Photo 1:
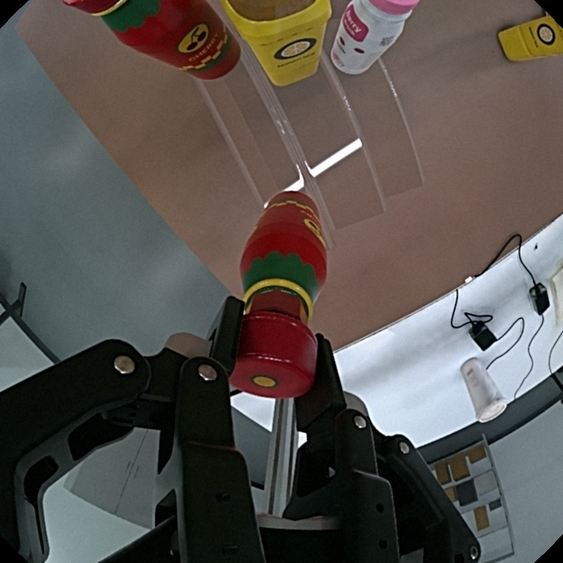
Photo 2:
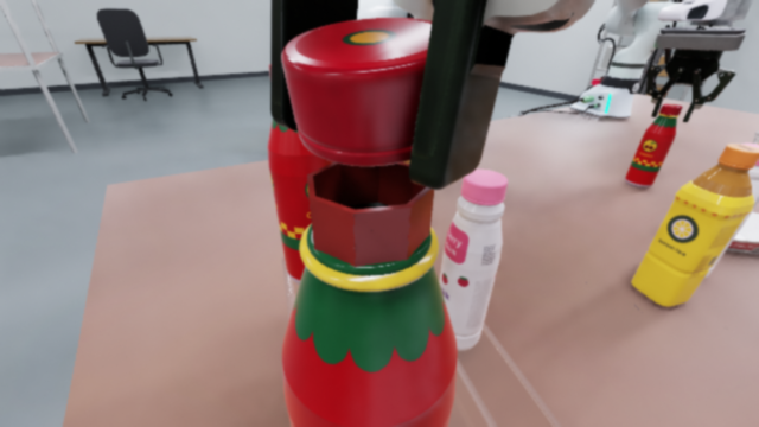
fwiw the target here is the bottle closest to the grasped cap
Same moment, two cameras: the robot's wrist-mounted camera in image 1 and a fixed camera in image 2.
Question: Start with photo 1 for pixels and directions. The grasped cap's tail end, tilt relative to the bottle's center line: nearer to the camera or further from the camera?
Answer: further

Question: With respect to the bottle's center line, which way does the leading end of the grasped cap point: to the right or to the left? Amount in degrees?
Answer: right, 1.6°

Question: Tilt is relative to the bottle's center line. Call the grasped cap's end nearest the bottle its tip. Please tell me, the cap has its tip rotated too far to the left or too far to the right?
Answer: Too far to the right.

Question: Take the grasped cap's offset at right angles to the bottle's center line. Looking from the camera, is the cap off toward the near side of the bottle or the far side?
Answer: Near side

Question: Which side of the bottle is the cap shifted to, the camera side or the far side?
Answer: The camera side, 6.9 mm.
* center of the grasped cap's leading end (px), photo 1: [272, 339]
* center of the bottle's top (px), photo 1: [273, 333]
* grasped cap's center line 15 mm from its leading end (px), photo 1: [266, 372]
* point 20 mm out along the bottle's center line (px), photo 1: [268, 367]
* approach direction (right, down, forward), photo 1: [0.08, -0.51, 0.86]
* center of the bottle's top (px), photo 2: [369, 180]
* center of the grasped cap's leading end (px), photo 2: [376, 125]
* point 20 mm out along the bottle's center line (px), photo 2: [368, 91]
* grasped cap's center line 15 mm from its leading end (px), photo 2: [370, 58]
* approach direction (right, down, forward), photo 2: [-0.01, 0.86, 0.51]
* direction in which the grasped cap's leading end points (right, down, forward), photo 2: [0.07, 0.74, 0.67]
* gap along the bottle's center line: 11.2 mm
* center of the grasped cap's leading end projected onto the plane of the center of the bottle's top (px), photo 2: [376, 169]
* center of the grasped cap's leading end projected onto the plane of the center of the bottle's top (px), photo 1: [275, 321]
